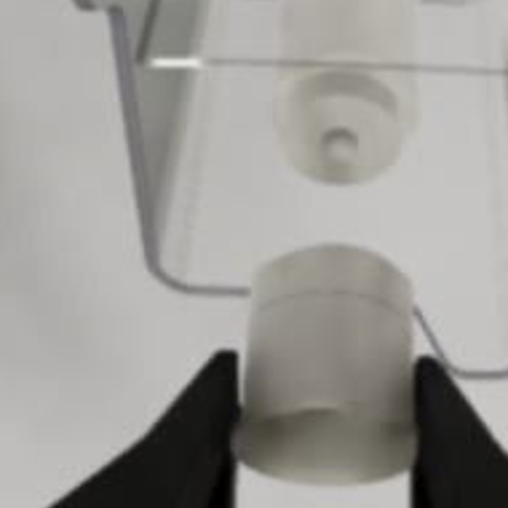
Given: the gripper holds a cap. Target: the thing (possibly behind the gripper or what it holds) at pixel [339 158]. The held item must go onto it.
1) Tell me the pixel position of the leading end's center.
x=332, y=288

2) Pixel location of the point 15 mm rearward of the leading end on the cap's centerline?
x=328, y=379

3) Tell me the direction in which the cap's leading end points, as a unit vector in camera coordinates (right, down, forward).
[0.02, -0.89, 0.45]

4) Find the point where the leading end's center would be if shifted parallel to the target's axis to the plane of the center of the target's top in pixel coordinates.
x=336, y=198

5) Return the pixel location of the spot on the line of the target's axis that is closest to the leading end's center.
x=335, y=249

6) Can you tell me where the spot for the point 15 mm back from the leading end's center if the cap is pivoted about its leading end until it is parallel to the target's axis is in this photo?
x=328, y=369

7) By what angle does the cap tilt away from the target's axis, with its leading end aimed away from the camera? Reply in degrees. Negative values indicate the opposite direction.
-10

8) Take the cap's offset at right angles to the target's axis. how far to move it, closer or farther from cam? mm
closer, 8.6 mm

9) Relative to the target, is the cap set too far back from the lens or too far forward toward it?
Too far back from the lens, 8.6 mm.

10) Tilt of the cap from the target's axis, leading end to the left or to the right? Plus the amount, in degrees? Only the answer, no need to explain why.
0°
